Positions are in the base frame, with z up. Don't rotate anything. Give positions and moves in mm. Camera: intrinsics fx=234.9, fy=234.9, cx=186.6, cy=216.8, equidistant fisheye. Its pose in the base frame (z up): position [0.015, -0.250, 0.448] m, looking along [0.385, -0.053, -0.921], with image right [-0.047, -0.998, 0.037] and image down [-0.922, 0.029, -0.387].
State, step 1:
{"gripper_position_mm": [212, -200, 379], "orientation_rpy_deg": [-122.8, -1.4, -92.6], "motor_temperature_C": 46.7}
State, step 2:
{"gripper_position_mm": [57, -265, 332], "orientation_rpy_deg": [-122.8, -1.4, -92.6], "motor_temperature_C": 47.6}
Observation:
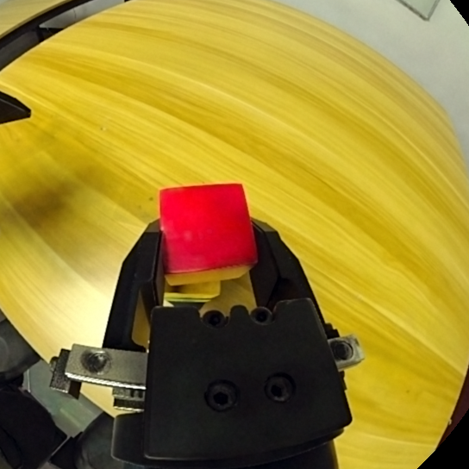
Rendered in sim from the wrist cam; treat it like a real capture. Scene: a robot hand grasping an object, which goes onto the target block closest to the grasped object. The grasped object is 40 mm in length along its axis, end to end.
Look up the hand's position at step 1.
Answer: [212, -200, 379]

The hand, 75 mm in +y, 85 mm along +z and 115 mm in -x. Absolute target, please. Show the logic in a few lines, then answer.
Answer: Now at [57, -265, 332]
Move by [-115, 75, 85]
x: 57 - 115 = -58
y: -265 + 75 = -190
z: 332 + 85 = 417
=> [-58, -190, 417]

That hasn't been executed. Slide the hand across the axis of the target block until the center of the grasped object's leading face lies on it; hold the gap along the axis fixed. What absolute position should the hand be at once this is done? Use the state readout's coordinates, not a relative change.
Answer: [50, -257, 332]
